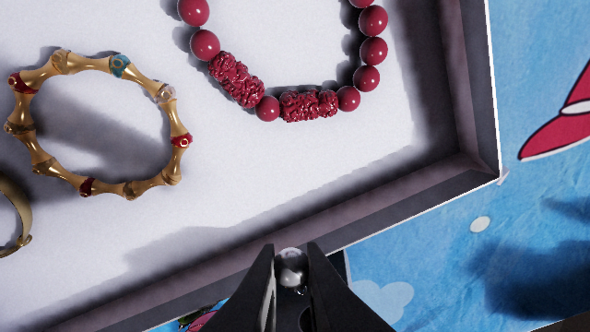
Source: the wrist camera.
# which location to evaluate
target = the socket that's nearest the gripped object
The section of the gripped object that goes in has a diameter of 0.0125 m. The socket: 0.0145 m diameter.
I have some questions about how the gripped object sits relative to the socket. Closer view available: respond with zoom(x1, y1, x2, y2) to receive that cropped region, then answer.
zoom(220, 182, 370, 332)
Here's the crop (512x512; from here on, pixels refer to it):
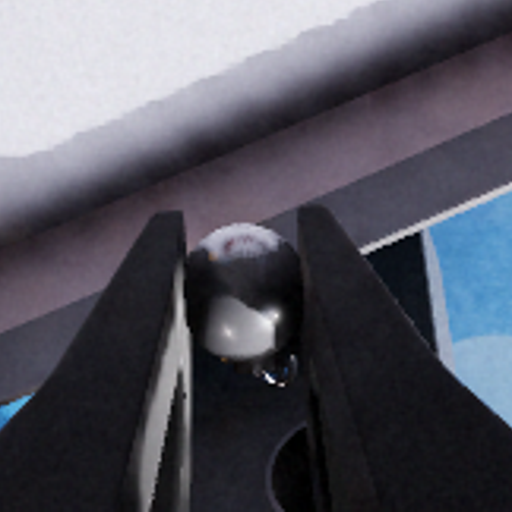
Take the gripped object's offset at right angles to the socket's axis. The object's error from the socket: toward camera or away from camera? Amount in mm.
Toward camera, 9.7 mm.
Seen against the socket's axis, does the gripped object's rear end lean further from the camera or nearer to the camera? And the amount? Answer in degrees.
4.1° nearer
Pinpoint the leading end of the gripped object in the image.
(282, 384)
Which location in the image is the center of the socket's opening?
(323, 469)
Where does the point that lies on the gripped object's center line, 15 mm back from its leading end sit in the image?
(246, 298)
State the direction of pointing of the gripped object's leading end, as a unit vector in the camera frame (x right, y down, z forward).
[0.26, 0.82, 0.51]
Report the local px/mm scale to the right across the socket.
7.7
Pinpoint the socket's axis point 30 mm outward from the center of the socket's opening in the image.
(257, 316)
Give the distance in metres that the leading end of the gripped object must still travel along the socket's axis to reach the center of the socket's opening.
0.0288 m
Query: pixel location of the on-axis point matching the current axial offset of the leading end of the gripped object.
(260, 322)
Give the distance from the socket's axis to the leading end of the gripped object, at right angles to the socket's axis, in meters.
0.0097
